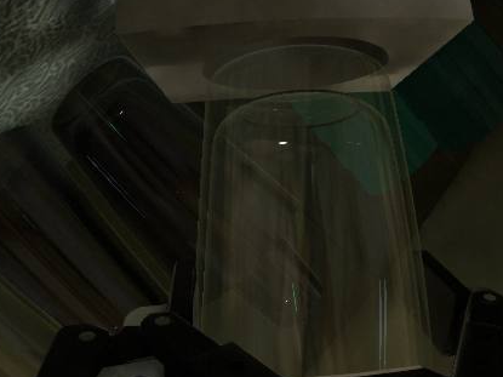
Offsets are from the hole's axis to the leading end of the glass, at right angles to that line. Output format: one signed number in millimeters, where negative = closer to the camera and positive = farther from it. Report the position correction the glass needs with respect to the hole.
4.9
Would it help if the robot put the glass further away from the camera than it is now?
Yes
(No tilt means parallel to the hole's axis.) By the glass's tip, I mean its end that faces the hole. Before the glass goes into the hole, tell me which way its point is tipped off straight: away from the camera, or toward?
Away
